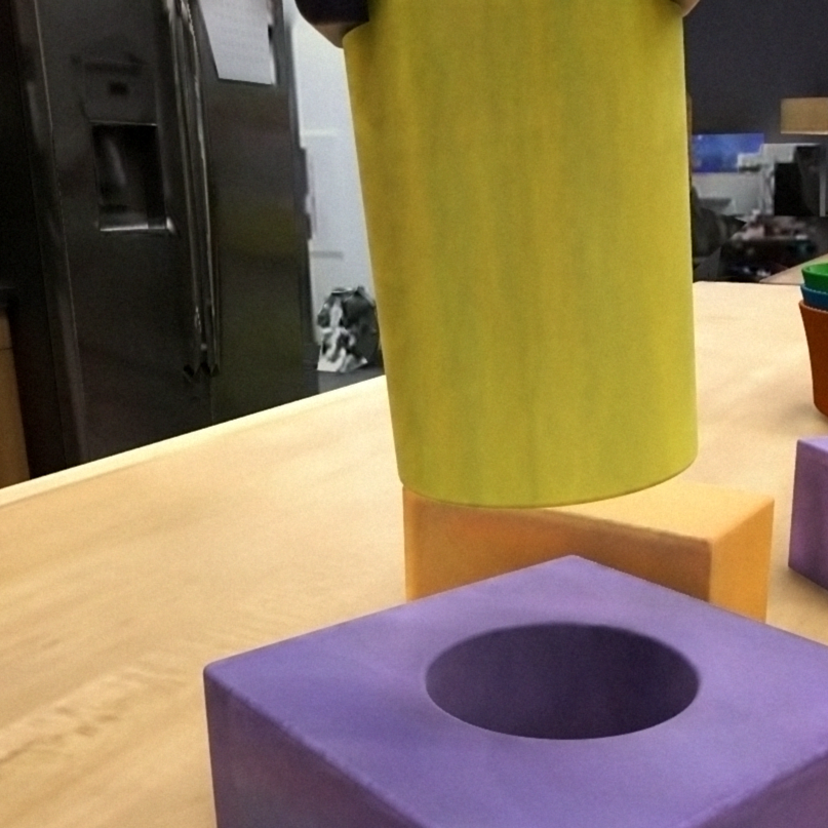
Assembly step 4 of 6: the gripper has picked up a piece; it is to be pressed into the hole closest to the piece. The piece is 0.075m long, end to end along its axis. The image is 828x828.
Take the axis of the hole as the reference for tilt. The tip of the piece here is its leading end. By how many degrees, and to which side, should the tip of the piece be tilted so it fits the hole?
5° to the left
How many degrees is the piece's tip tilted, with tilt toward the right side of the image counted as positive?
5°
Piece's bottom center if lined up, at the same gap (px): (564, 449)
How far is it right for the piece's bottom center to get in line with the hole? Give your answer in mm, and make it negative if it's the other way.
+2.2
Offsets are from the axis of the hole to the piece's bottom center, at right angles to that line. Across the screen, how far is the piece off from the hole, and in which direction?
2.2 mm to the left
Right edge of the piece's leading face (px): (698, 450)
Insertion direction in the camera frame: [0.00, 0.95, 0.31]
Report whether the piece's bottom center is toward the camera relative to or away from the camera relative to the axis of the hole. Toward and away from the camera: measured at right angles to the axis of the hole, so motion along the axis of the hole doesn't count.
Toward
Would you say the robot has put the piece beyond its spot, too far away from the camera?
No
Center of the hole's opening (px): (560, 673)
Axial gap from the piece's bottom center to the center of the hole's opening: 32.9 mm
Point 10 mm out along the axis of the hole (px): (561, 608)
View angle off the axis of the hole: 65°
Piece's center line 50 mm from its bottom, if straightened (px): (552, 38)
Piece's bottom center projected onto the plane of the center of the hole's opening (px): (545, 694)
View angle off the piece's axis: 74°
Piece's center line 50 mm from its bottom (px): (512, 39)
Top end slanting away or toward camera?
toward
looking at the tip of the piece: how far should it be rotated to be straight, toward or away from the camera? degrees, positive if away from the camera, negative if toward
-2°
